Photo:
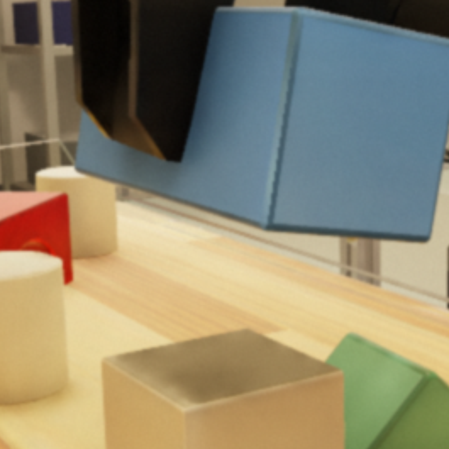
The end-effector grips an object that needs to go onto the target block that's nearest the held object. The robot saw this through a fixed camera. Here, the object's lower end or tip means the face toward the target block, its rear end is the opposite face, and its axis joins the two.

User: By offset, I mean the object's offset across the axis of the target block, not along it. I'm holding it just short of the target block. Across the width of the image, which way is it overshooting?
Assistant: To the right.
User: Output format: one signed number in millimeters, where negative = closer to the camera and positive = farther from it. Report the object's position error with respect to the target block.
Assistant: -3.1
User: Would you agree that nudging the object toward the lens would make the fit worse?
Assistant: Yes
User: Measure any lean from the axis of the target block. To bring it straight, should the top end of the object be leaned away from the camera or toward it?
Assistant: Lean it 5.2 degrees toward the camera.
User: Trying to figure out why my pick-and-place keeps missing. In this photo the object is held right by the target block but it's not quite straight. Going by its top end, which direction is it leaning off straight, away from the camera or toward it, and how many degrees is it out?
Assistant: Away from the camera, 5.2°
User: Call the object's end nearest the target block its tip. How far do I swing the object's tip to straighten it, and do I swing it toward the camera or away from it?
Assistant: 5.2°, away from the camera
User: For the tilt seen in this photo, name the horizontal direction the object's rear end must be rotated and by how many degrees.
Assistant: Left, 10.0°
